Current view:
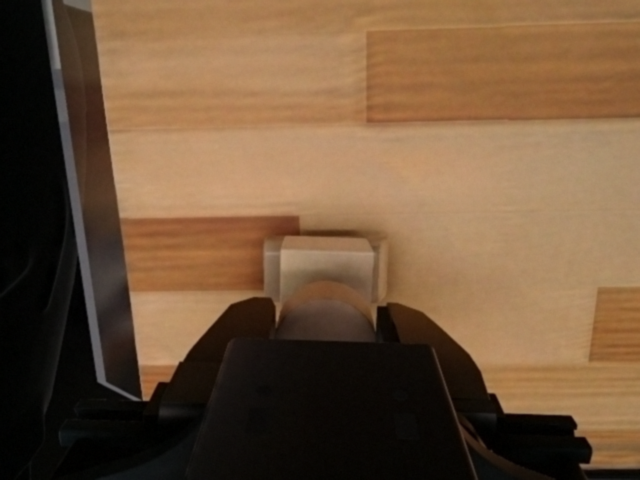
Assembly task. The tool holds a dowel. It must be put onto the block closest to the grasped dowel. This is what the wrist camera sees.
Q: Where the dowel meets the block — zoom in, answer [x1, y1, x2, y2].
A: [230, 180, 410, 360]
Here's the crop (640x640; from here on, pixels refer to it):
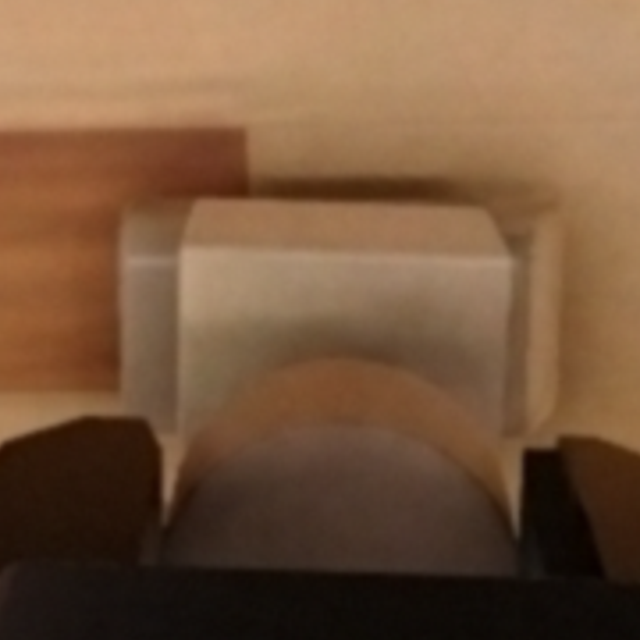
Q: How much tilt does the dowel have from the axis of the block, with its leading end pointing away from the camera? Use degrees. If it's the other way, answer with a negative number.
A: +2
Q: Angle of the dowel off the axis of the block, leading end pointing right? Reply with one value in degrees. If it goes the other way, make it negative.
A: -1
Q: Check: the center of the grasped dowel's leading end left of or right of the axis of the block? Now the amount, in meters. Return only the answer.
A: 0.0004 m right
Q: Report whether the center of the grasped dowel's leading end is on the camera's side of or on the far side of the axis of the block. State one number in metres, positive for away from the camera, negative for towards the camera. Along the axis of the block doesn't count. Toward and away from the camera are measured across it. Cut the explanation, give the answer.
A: +0.0022
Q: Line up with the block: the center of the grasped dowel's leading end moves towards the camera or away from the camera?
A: towards
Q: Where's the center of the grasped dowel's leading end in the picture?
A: [340, 516]
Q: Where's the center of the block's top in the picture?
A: [340, 409]
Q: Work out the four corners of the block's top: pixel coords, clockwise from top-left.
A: [176, 243], [515, 256], [497, 567], [174, 554]
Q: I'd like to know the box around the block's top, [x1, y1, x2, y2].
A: [174, 243, 515, 567]
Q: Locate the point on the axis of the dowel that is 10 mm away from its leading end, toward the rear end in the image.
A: [339, 569]
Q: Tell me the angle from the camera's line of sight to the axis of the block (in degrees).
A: 22
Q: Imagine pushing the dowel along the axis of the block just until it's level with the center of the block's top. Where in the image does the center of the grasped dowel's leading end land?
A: [344, 431]
